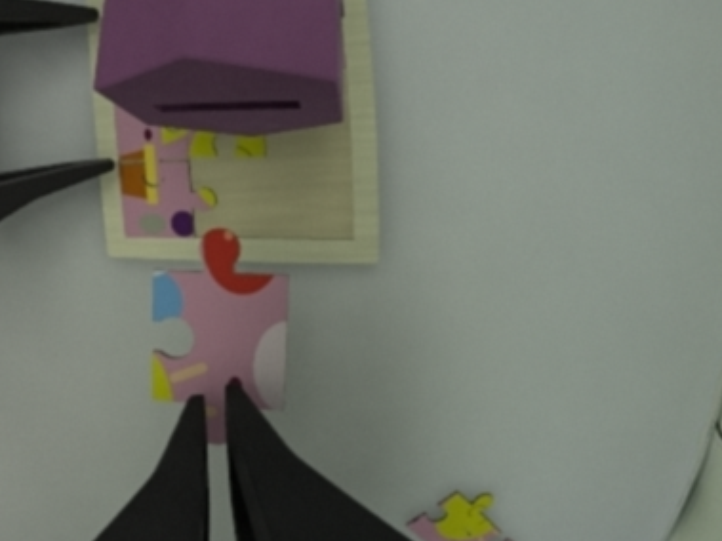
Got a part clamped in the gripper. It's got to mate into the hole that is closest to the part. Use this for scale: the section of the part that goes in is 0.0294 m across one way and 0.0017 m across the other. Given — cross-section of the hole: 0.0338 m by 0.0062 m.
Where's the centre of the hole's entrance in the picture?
(226, 106)
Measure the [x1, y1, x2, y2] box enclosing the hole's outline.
[152, 100, 301, 112]
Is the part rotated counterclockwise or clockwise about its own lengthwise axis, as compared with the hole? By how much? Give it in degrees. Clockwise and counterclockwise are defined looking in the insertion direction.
Clockwise, 4.6 degrees
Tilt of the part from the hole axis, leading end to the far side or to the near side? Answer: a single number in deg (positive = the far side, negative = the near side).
-3.3
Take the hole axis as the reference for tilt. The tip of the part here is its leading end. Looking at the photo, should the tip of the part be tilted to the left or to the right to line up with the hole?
To the right.
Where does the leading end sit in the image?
(219, 227)
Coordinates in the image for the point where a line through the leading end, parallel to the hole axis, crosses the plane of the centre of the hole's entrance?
(226, 102)
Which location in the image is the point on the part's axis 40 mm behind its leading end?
(218, 408)
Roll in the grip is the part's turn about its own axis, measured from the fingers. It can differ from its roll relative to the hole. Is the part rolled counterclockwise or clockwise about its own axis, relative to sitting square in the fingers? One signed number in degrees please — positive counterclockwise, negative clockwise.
13.5
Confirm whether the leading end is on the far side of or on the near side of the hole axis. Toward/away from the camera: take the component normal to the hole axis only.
Near side
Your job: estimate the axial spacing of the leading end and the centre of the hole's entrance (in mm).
28 mm
